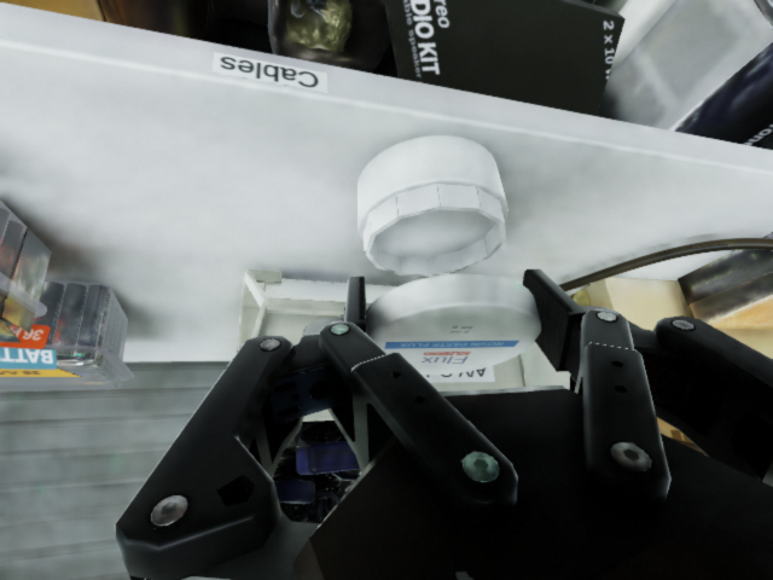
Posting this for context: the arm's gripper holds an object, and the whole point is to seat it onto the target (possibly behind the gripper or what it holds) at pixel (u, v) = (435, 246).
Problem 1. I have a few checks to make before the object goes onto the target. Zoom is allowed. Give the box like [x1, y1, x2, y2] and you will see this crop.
[310, 150, 560, 400]
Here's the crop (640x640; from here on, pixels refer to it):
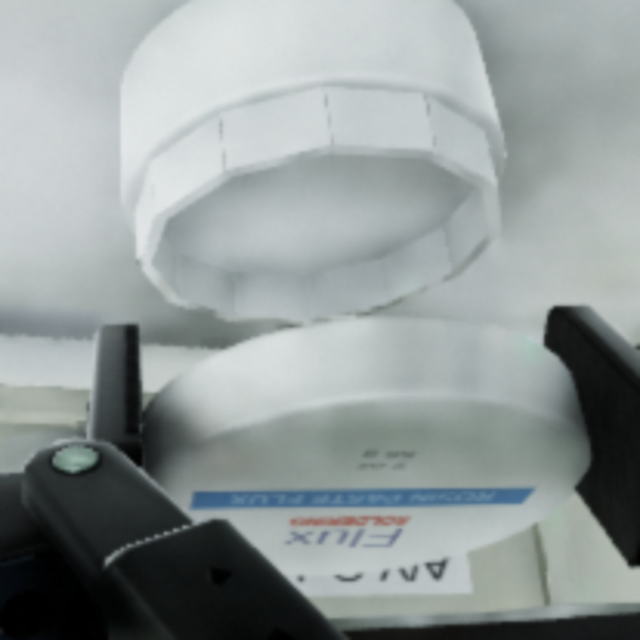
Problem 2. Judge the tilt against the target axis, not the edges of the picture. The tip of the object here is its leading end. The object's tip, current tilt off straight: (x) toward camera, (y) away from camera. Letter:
y
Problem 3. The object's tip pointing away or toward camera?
away
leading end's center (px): (349, 425)
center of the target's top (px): (320, 248)
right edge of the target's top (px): (504, 220)
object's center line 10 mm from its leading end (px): (358, 488)
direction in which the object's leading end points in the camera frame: [-0.06, -0.86, 0.50]
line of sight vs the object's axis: 64 degrees
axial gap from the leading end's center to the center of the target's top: 29.5 mm
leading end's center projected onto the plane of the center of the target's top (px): (324, 249)
